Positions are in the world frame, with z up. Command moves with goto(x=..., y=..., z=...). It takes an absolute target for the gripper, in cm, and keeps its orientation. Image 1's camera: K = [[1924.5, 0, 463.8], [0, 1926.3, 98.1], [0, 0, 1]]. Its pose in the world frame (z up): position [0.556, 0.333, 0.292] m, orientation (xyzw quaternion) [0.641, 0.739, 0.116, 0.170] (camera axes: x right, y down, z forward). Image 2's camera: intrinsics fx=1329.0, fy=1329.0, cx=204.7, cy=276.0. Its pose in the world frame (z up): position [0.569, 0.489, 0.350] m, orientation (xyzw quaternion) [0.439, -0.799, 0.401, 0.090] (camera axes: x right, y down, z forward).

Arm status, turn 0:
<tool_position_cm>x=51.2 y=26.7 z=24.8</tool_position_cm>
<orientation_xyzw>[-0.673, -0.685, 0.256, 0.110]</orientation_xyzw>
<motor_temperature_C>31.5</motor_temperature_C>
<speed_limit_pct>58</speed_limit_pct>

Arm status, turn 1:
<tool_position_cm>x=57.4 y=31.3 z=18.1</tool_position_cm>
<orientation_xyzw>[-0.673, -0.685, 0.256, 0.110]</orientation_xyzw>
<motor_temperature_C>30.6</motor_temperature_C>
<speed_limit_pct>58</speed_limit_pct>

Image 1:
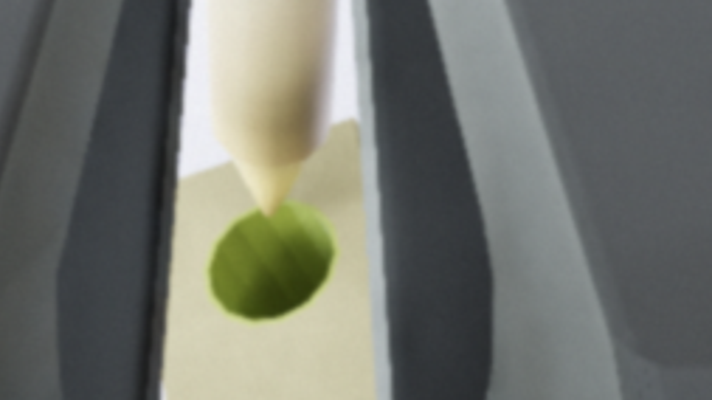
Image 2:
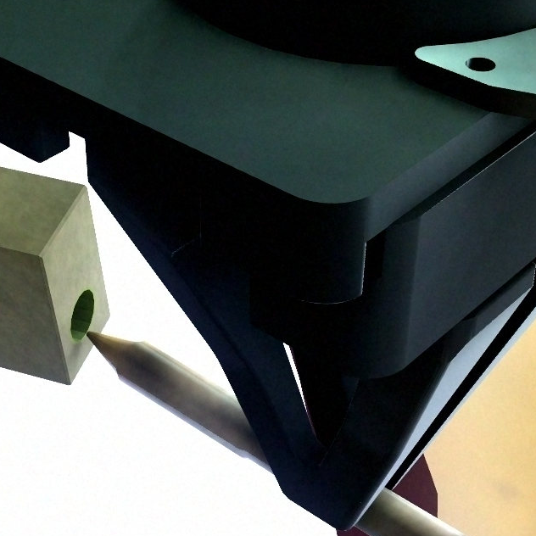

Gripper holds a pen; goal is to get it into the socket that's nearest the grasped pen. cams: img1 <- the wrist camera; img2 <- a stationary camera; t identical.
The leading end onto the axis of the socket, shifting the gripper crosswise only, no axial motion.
goto(x=57.6, y=31.4, z=18.5)

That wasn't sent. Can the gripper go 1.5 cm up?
goto(x=57.4, y=31.3, z=19.6)
